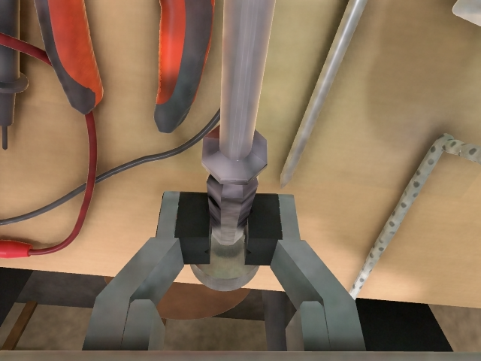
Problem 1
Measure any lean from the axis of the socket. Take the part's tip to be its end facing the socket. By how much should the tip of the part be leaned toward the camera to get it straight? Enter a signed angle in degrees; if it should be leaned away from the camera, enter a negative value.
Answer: 8°
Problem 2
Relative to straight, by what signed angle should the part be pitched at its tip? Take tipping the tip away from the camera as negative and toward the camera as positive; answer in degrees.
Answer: +8°
